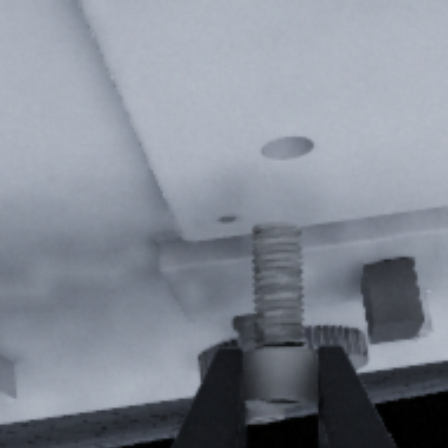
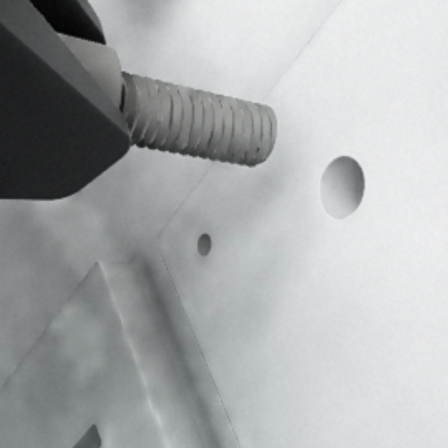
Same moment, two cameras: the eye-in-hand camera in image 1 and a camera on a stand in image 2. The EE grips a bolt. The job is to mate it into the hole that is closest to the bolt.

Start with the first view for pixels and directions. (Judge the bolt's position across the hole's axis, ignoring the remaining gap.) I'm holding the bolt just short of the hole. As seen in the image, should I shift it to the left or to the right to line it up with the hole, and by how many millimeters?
To the right, 3.6 mm
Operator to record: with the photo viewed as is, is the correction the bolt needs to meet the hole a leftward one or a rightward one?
Rightward
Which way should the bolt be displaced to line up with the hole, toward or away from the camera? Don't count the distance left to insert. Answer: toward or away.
away
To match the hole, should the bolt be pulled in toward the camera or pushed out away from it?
Pushed out
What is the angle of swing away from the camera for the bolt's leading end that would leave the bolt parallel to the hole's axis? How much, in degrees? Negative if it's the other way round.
5
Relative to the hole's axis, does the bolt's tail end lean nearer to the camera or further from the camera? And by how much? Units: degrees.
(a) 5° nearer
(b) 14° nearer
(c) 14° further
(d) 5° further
d
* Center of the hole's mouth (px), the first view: [287, 149]
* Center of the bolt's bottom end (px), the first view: [276, 228]
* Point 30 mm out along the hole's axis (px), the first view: [312, 319]
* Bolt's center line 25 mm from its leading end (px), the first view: [280, 381]
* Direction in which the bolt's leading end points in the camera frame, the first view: [-0.03, -0.99, 0.13]
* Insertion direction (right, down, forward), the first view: [-0.14, -0.96, 0.22]
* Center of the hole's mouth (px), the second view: [340, 187]
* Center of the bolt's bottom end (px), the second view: [260, 136]
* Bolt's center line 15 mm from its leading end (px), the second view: [145, 112]
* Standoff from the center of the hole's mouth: 1.49 cm
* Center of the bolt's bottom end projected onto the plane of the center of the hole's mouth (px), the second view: [342, 153]
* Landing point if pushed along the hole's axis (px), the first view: [264, 144]
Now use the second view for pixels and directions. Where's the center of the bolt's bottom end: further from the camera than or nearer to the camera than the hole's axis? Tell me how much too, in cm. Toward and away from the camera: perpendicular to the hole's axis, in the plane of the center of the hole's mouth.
Further, 0.08 cm
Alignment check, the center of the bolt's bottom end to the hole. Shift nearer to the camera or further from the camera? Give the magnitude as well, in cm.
Nearer, 0.08 cm
